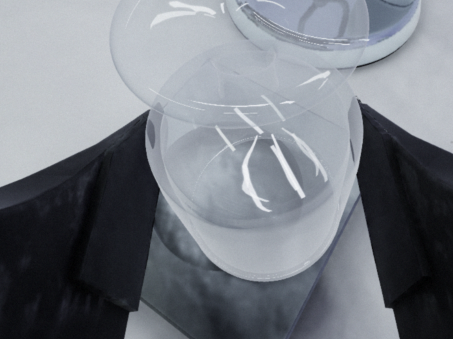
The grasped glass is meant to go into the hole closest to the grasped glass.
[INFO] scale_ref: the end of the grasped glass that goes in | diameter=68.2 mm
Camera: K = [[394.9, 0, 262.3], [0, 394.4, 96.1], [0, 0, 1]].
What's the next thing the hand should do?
Tilt the grasped glass's rear end 4° right, pivoting on its lower end. Shift the grasped glass 17.1 mm left and 8.6 mm farther from the camera. Then guide it straight in.
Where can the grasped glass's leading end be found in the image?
(264, 199)
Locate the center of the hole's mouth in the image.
(226, 188)
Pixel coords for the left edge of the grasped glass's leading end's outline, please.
(189, 207)
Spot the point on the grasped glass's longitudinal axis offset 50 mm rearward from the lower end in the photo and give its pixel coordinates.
(257, 147)
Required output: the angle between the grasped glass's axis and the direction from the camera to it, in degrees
21°
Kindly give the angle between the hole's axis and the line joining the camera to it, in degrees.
21°
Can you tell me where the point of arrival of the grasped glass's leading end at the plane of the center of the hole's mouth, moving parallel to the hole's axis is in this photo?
(264, 203)
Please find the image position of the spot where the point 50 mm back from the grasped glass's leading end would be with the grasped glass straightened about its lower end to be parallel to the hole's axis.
(267, 150)
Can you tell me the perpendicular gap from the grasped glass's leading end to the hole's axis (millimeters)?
19.1 mm
